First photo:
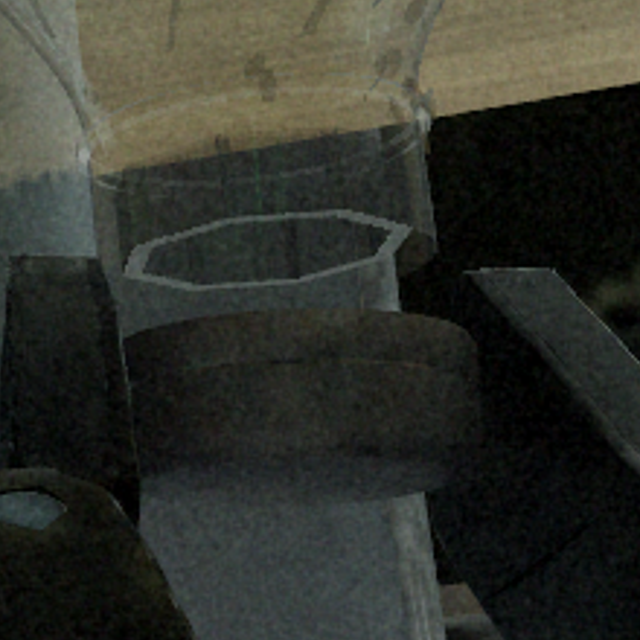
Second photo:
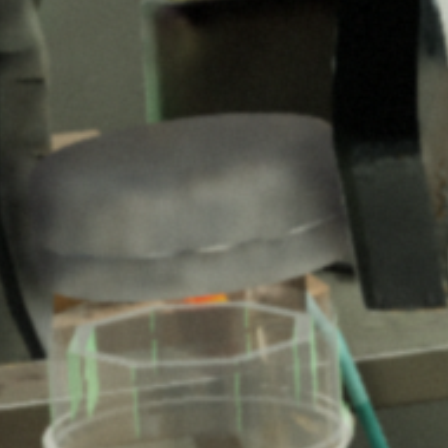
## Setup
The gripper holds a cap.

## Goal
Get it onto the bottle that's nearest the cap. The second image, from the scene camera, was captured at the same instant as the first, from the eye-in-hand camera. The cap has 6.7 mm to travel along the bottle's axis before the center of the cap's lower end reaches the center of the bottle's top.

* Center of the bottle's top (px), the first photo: (265, 252)
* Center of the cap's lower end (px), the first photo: (287, 349)
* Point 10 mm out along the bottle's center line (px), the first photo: (281, 389)
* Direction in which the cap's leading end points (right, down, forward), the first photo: [-0.02, -0.96, 0.27]
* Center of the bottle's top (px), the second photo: (191, 332)
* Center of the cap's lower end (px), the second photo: (199, 258)
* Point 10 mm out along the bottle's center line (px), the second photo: (184, 213)
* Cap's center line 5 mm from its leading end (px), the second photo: (191, 198)
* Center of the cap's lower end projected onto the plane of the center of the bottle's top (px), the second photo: (204, 338)
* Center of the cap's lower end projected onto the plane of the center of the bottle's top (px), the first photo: (276, 259)
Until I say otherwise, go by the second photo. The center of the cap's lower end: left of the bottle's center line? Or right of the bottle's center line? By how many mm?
Right, 1 mm
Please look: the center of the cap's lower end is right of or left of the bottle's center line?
Right
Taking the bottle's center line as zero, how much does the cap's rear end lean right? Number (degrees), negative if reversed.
-3.8
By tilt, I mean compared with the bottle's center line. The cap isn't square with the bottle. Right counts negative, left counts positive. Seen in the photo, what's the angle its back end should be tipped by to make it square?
-3.8°
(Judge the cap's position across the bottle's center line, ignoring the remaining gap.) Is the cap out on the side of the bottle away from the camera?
No
